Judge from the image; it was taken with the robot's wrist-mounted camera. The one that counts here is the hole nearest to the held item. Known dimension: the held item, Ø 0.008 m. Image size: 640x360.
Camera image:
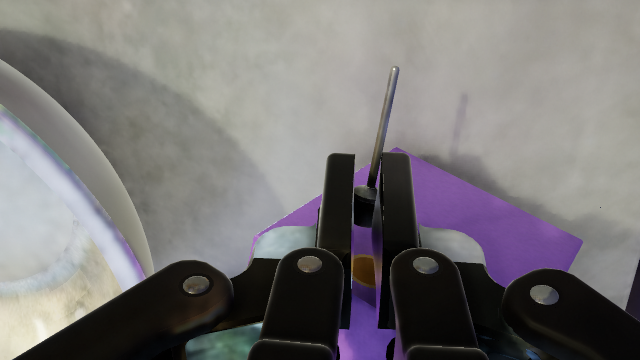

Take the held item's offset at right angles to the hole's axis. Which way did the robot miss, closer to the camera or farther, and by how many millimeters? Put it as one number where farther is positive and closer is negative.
+3.6 mm
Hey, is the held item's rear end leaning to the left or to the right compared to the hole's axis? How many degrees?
6 deg left
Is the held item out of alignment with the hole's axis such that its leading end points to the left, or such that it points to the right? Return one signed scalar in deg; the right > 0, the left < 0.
6
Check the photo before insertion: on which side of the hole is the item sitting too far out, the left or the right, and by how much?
The left, 5.4 mm
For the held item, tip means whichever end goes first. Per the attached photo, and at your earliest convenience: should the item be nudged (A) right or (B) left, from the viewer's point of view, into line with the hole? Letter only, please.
A
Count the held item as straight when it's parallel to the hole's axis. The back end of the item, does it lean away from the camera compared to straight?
Yes
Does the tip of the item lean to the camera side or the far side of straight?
It leans to the camera side, by 8°.
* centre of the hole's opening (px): [370, 271]
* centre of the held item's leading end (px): [363, 222]
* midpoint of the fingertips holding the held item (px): [367, 182]
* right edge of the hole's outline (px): [390, 278]
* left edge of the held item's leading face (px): [349, 218]
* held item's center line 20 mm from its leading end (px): [379, 144]
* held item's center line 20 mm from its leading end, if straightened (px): [386, 150]
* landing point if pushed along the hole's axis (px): [352, 255]
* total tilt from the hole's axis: 10 deg
